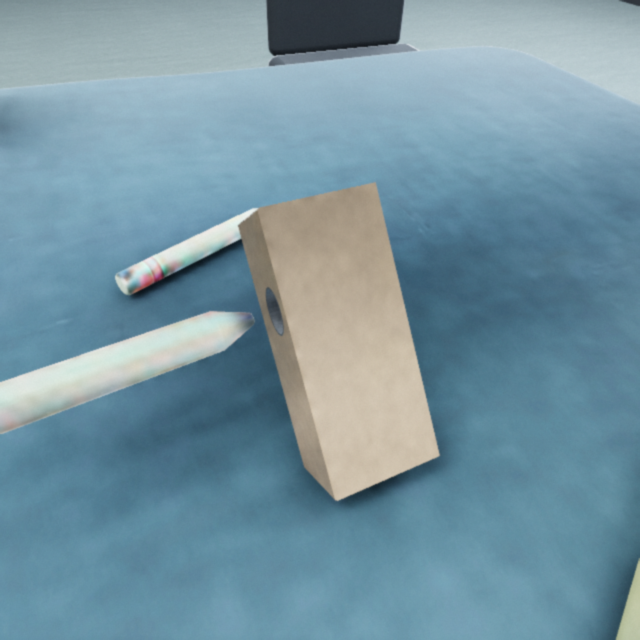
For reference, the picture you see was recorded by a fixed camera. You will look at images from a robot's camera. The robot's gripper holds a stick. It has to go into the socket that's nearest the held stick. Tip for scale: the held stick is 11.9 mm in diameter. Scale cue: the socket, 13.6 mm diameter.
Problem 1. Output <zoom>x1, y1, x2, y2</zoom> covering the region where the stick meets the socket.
<zoom>60, 240, 310, 490</zoom>
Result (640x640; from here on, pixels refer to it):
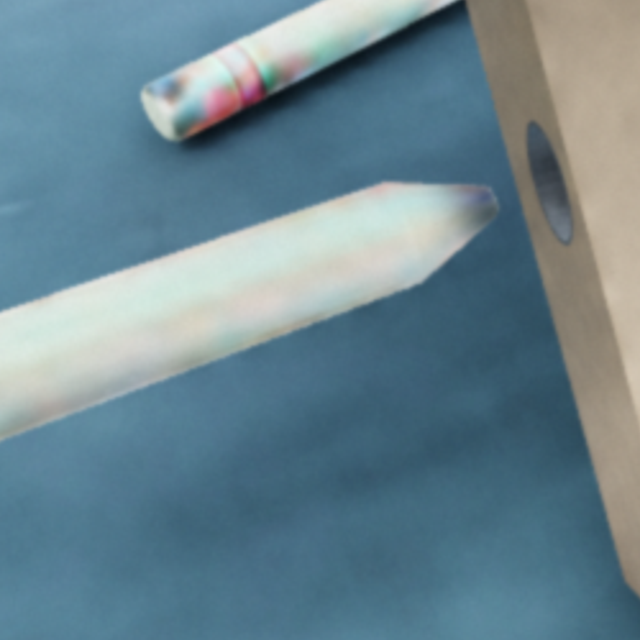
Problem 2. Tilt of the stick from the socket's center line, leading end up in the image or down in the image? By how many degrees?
3° up
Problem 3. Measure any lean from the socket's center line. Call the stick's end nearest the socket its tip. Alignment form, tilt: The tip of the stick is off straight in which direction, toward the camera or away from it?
The tip is off straight by 4° away from the camera.
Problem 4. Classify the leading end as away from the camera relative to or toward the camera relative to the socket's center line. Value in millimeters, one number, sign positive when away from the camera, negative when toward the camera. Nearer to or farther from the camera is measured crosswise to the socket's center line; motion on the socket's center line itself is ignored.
2
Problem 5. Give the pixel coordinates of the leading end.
(492, 200)
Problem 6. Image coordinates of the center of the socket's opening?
(548, 183)
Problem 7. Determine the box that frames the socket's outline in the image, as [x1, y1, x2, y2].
[528, 126, 570, 240]
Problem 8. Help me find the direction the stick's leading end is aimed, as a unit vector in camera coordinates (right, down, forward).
[0.86, -0.33, 0.38]
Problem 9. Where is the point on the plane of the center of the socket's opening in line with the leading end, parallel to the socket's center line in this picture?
(544, 185)
